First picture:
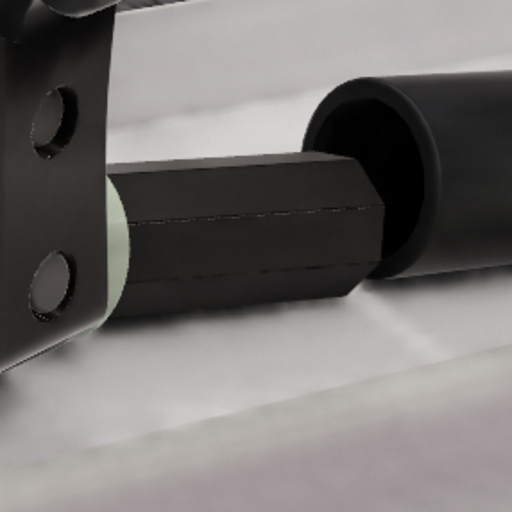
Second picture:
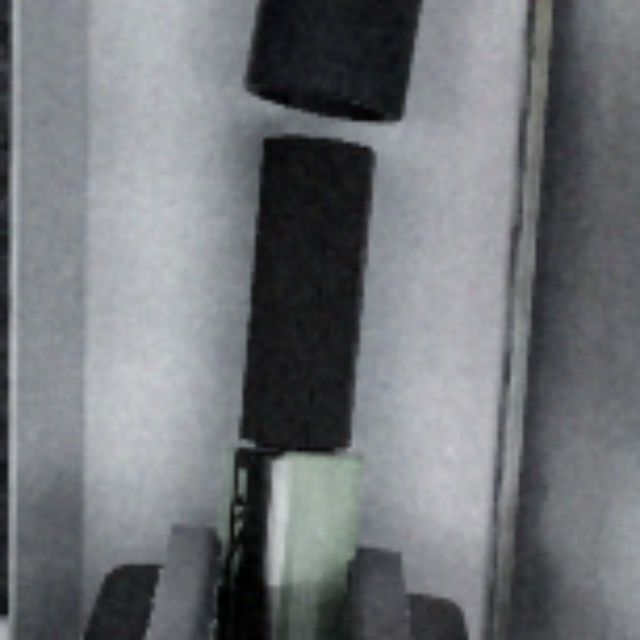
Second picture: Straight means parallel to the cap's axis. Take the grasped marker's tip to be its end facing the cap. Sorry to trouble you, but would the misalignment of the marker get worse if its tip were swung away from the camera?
Yes

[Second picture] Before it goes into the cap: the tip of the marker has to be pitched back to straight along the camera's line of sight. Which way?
Toward the lens

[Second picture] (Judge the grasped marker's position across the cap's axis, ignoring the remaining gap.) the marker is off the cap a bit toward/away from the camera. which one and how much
away, 3.9 mm

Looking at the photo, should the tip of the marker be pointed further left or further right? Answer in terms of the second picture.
It should be pointed further right.

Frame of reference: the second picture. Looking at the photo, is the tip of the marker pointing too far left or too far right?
It's pointing too far left.

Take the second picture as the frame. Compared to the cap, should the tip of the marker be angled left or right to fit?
Right.
